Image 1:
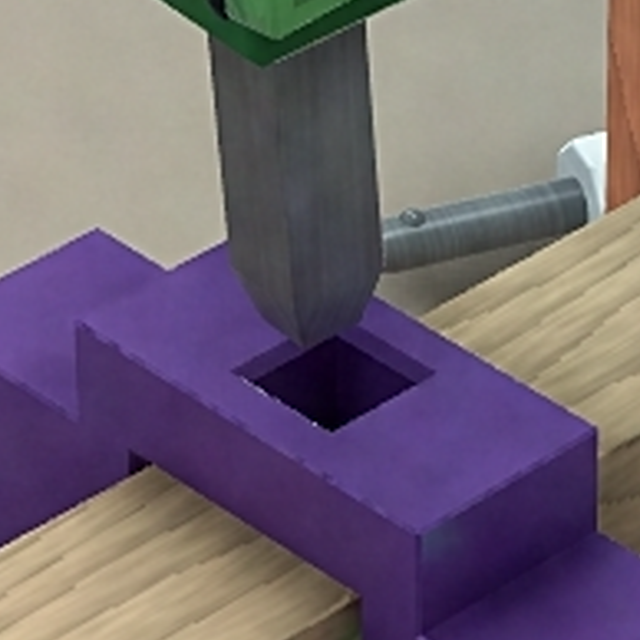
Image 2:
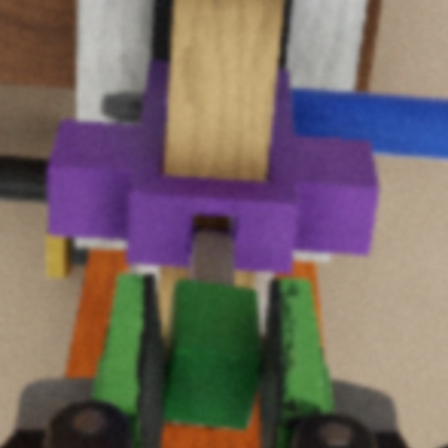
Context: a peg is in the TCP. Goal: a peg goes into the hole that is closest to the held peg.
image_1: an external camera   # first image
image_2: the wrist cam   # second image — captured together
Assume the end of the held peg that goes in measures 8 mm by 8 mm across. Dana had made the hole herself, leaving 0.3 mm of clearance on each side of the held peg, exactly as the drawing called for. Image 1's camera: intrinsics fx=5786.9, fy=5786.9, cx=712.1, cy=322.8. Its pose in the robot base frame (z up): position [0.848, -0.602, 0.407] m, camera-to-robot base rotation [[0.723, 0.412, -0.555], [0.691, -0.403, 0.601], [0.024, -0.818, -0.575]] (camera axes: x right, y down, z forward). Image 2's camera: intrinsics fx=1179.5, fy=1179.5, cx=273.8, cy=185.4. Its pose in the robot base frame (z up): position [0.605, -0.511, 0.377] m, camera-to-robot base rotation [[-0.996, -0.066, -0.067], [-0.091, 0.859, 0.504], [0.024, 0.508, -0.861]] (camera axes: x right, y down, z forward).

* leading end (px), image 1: (312, 322)
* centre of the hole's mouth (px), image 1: (333, 372)
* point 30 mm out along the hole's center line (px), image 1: (327, 15)
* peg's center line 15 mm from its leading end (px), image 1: (297, 148)
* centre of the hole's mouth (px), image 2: (211, 234)
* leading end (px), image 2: (211, 240)
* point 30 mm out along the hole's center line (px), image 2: (208, 320)
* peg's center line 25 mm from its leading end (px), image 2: (210, 306)
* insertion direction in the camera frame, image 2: [-0.02, -0.51, 0.86]
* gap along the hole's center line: 5 mm
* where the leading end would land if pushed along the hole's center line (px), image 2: (211, 226)
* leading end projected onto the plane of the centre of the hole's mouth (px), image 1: (313, 384)
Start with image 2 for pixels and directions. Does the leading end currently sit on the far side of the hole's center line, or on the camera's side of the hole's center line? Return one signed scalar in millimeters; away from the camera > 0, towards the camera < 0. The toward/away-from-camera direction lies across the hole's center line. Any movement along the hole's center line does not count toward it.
-2
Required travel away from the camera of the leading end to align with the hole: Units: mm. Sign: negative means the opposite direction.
2
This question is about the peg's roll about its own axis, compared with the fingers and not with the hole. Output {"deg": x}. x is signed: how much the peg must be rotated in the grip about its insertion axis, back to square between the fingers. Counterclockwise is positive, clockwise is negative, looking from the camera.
{"deg": 7}
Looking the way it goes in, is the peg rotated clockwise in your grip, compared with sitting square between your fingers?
Yes
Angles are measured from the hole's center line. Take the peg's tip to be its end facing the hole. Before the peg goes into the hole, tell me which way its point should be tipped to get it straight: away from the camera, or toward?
Toward
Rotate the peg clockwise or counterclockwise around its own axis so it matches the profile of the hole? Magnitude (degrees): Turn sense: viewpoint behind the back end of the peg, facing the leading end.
6° counterclockwise
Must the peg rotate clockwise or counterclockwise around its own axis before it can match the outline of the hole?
counterclockwise
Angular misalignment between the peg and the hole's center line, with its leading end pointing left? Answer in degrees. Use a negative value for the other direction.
1
